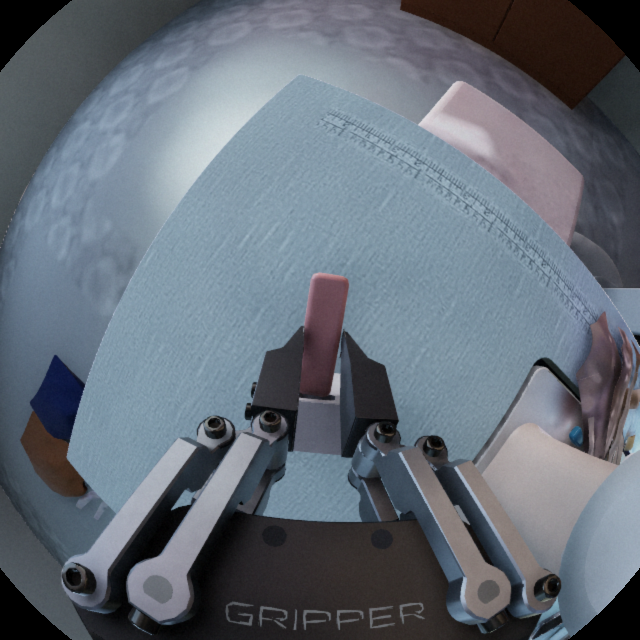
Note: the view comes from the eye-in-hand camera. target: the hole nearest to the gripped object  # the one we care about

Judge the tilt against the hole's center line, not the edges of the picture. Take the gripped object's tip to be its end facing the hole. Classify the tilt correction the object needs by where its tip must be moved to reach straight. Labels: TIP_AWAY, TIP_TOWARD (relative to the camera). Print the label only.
TIP_TOWARD

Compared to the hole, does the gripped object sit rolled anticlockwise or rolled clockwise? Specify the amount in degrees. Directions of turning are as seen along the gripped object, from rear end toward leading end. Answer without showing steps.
2° anticlockwise

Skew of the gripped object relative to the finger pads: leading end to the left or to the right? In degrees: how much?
1° left

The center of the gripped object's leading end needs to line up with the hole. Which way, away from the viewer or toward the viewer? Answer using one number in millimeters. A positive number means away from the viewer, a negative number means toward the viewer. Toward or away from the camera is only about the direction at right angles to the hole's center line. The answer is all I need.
-1

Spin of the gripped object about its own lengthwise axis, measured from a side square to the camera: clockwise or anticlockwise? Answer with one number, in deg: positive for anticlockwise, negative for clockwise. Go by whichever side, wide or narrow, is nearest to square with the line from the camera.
-1
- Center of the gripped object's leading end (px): [312, 392]
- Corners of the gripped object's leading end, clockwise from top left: [298, 386], [328, 391], [328, 399], [295, 393]
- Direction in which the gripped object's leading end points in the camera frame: [-0.15, 0.97, 0.18]
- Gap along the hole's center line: 2 mm
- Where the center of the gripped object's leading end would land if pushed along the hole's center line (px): [312, 395]
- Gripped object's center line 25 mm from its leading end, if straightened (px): [316, 342]
